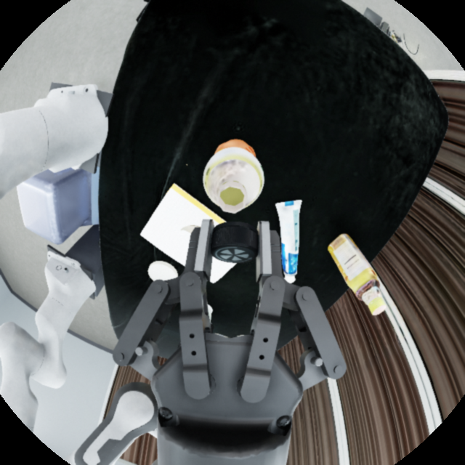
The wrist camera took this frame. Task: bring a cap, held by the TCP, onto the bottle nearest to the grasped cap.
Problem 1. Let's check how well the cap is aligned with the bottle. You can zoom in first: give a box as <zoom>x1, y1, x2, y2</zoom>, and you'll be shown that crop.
<zoom>180, 140, 310, 270</zoom>
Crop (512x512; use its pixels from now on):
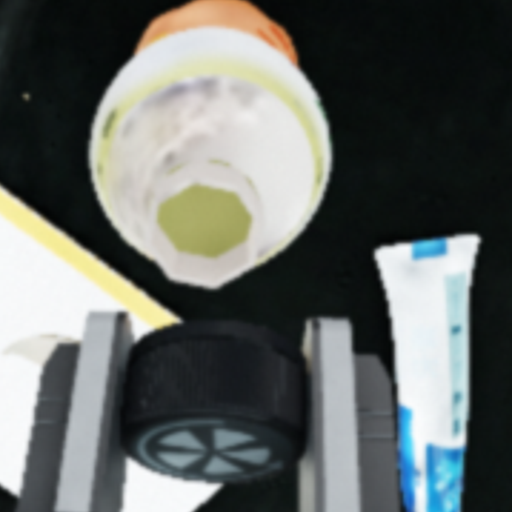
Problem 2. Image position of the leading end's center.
(216, 367)
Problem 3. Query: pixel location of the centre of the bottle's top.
(204, 234)
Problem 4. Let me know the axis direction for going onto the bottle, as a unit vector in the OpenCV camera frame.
[0.03, -0.54, 0.84]
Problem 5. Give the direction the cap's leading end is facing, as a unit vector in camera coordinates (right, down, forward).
[0.05, -0.87, 0.49]
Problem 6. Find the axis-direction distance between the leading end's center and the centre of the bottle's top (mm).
36.4 mm
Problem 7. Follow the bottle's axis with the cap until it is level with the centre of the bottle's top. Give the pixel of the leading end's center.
(219, 276)
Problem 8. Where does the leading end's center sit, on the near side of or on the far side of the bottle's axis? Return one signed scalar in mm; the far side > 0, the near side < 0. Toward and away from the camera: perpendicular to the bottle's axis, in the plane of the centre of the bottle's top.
9.6
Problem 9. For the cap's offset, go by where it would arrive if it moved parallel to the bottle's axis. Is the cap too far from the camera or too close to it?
Too far from the camera, by 9.6 mm.
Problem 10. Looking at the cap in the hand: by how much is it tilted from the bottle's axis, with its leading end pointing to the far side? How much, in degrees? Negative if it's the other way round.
-28
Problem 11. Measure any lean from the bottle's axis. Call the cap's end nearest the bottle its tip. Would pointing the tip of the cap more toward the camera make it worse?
Yes
